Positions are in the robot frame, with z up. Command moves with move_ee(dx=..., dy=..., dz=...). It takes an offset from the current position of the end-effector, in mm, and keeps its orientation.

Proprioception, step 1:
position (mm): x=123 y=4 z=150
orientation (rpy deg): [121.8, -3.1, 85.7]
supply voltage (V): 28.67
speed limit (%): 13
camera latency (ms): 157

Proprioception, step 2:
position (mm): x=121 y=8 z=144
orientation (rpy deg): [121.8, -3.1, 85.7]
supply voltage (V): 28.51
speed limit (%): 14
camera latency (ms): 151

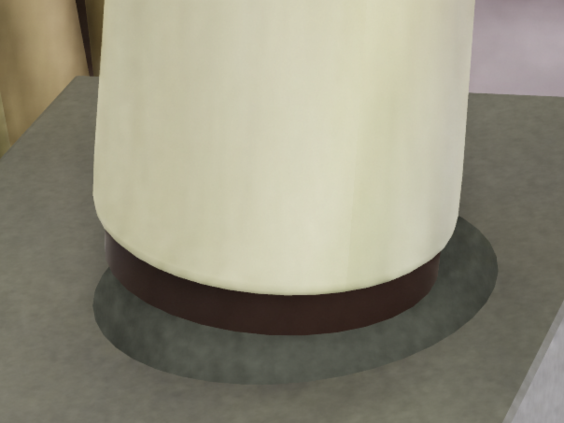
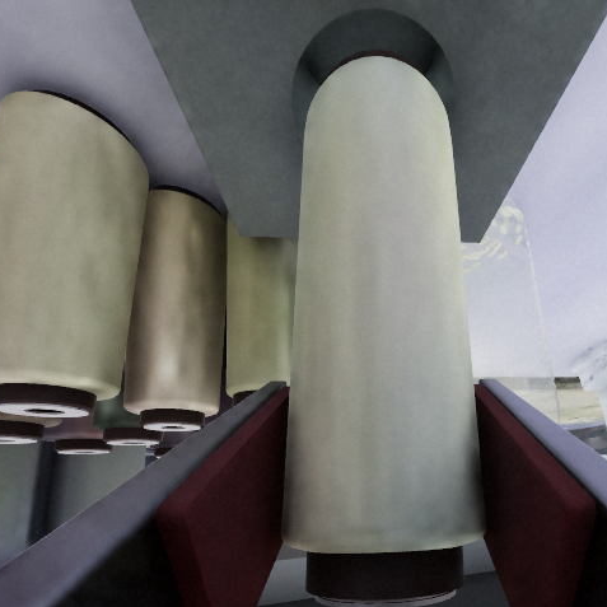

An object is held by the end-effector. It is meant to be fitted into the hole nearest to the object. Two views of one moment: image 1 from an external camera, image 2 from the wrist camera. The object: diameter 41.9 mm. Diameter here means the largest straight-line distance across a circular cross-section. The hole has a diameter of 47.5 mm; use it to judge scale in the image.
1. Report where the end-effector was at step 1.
x=123 y=4 z=150
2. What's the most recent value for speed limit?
14%
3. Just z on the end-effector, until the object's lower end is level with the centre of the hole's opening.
move_ee(dx=0, dy=0, dz=-4)
